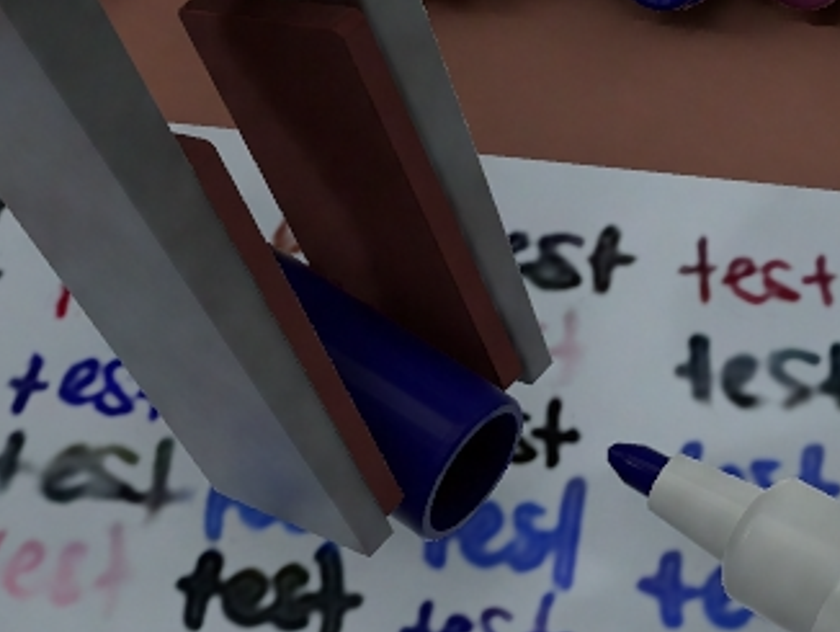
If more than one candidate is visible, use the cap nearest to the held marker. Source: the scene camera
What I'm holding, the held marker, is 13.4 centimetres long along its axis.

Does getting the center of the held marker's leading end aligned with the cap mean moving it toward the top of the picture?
No
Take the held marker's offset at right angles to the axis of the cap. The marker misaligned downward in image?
No
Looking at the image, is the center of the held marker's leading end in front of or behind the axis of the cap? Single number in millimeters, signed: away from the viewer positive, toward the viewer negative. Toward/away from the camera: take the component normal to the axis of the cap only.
2.1
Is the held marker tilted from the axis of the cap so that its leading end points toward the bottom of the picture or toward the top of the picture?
Down
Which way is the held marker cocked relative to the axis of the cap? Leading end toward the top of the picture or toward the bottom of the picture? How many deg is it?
3.1° down
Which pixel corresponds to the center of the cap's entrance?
[474, 472]
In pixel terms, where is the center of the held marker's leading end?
[606, 448]
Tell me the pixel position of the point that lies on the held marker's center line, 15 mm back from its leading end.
[738, 524]
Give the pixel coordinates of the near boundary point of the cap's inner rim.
[452, 460]
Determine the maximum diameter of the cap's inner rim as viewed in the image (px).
139
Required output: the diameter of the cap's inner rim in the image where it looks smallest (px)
47
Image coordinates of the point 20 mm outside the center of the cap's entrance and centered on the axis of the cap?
[640, 585]
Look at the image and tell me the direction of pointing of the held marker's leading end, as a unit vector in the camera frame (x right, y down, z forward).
[-0.80, -0.49, 0.35]
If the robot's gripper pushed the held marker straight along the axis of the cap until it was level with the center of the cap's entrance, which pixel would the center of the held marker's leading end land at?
[531, 399]
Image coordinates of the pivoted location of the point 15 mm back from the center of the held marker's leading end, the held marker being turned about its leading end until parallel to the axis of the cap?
[735, 532]
